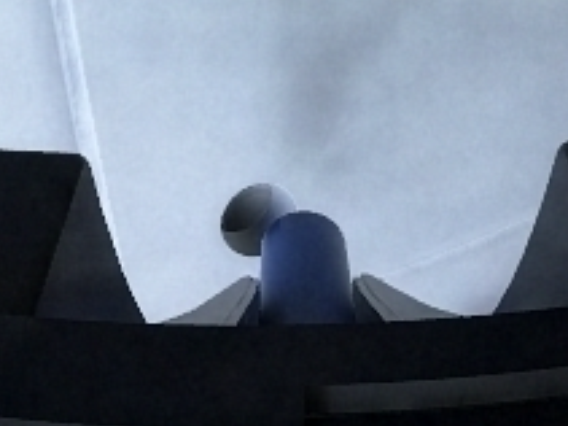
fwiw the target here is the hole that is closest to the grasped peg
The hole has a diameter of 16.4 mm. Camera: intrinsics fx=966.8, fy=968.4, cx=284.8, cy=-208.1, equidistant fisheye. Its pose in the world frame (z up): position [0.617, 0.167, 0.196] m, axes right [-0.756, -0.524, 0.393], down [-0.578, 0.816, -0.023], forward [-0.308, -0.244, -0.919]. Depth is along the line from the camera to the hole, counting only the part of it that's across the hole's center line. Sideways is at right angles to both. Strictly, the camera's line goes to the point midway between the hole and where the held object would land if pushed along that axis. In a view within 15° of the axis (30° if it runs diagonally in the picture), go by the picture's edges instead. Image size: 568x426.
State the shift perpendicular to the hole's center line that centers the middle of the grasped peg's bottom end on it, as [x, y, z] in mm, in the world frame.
[-2.0, 2.8, 0.0]
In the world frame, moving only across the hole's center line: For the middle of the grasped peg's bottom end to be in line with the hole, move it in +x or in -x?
-x
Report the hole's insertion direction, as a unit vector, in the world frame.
[0.00, 0.00, -1.00]
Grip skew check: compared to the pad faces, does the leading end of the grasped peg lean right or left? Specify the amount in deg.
left, 0.2 degrees
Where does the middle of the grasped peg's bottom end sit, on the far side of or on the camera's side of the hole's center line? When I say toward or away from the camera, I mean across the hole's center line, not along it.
camera's side
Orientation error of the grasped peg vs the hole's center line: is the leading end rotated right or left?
right
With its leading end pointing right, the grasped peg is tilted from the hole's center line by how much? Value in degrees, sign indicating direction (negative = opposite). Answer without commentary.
17.0
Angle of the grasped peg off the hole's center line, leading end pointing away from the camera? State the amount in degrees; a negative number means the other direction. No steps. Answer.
15.9
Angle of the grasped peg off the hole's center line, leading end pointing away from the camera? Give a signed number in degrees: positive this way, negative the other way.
15.9
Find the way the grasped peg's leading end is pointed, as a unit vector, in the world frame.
[-0.33, -0.21, -0.92]
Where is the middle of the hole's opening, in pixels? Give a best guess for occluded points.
(259, 220)
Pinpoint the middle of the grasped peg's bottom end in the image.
(303, 247)
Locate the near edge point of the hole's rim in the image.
(234, 196)
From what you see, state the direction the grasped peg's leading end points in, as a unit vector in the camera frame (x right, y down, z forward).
[0.00, 0.04, 1.00]
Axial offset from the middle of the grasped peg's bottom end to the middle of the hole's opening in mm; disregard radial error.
22 mm
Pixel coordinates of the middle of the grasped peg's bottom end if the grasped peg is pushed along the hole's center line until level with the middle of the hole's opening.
(259, 205)
